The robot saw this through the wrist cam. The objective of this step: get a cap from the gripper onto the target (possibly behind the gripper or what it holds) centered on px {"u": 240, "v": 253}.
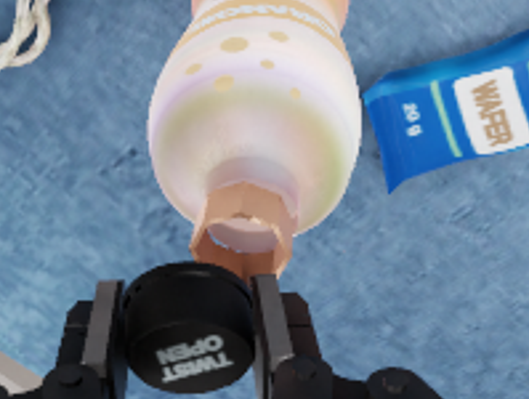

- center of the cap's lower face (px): x=187, y=305
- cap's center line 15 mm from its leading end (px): x=188, y=353
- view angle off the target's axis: 41°
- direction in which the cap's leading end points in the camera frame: [0.00, -0.67, 0.74]
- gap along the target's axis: 19.1 mm
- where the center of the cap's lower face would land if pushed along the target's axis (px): x=198, y=256
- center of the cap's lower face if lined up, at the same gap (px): x=232, y=303
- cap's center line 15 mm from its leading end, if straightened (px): x=177, y=349

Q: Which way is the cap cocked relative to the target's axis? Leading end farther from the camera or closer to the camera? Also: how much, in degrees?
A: closer, 4°

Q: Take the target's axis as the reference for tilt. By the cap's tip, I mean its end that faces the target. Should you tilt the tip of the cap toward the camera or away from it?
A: away

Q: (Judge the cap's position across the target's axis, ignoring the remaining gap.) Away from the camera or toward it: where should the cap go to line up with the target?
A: Toward it

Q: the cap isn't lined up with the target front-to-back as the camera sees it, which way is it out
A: back, away from the camera
